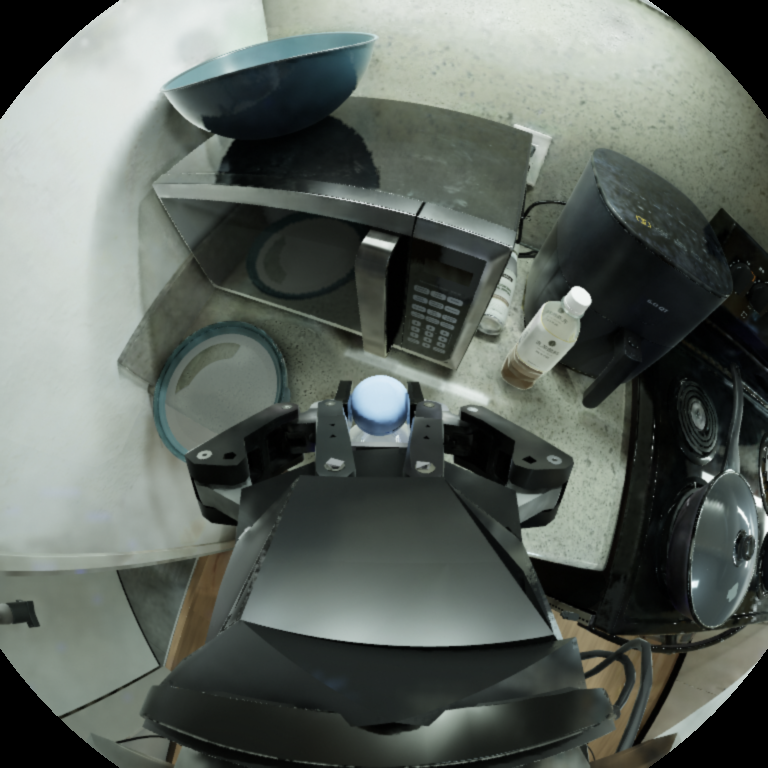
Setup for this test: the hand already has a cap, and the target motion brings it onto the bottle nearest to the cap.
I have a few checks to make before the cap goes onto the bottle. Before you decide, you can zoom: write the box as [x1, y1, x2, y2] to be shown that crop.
[300, 350, 450, 500]
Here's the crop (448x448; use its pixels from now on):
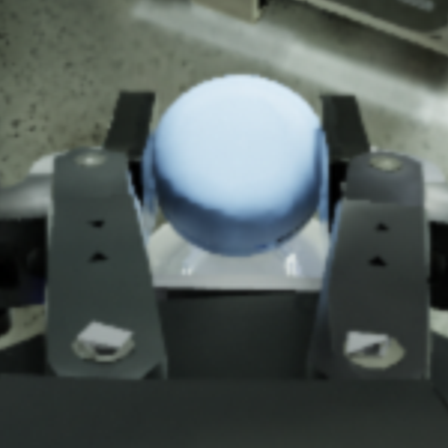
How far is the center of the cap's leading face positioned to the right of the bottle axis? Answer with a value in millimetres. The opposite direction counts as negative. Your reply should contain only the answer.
-0.1
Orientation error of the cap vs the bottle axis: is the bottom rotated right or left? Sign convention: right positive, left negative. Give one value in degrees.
-1
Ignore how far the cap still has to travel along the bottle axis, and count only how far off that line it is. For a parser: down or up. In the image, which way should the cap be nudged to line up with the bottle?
down
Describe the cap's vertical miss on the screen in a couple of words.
Too far up
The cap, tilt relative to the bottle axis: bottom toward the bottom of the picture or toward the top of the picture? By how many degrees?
9° down
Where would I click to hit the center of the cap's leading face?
[239, 180]
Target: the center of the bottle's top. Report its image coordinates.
[240, 278]
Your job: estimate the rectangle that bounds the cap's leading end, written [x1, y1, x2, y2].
[155, 107, 323, 257]
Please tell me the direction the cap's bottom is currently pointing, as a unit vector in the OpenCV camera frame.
[-0.01, 0.51, 0.86]
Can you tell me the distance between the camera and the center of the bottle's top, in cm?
21.5 cm
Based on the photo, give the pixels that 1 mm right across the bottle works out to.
4.5
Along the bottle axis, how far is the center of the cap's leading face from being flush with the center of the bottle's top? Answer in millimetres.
Hard to tell when looking along the axis: roughly 26 to 49 mm. A look from the side would settle it.
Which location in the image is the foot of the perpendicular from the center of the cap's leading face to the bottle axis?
[239, 242]
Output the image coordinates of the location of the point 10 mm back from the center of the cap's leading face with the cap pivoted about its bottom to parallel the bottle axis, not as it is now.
[238, 164]
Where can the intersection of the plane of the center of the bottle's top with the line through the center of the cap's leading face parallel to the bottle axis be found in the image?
[240, 225]
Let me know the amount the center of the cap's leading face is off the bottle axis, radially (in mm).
12.3
